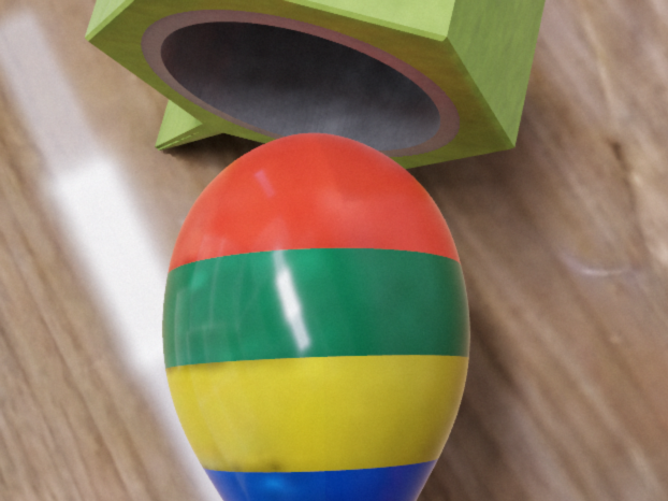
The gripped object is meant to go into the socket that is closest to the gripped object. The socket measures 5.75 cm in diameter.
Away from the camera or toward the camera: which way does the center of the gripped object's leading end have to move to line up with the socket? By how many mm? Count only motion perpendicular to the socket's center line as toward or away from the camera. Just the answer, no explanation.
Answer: Away, 3.6 mm

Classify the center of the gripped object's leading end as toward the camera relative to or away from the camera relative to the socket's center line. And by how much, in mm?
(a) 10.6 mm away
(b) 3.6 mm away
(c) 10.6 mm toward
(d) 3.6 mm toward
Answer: d

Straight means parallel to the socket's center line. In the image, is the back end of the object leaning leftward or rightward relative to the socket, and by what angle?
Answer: Rightward, 15°
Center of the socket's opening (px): (300,95)
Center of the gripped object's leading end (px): (311,137)
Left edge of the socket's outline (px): (161,56)
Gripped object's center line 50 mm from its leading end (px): (318,395)
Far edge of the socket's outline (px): (291,138)
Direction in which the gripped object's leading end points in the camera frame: [-0.03, -0.99, 0.17]
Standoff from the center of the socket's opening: 9.1 mm
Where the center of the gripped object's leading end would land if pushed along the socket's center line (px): (322,94)
